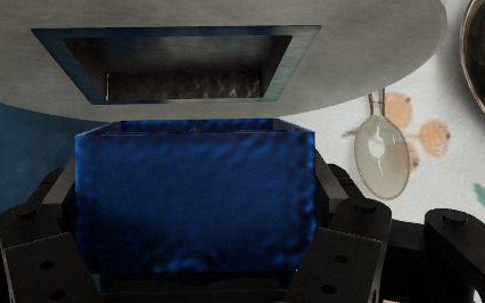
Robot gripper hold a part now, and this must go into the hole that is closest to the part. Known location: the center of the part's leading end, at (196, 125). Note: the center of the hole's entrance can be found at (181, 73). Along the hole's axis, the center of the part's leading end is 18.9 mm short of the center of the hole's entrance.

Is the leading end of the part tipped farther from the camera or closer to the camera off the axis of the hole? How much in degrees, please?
Closer, 17°

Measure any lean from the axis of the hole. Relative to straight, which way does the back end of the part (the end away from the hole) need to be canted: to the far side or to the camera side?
Camera side

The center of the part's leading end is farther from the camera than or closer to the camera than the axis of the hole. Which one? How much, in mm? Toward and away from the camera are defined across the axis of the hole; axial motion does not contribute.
Closer, 3.3 mm

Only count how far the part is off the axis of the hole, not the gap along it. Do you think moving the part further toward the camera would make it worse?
Yes

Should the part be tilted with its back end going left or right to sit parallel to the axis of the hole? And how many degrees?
0°
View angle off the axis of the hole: 71°
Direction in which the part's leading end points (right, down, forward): [-0.02, -1.00, 0.01]
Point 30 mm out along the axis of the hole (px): (182, 160)
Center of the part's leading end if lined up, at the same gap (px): (182, 127)
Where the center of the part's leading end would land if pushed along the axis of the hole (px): (195, 70)
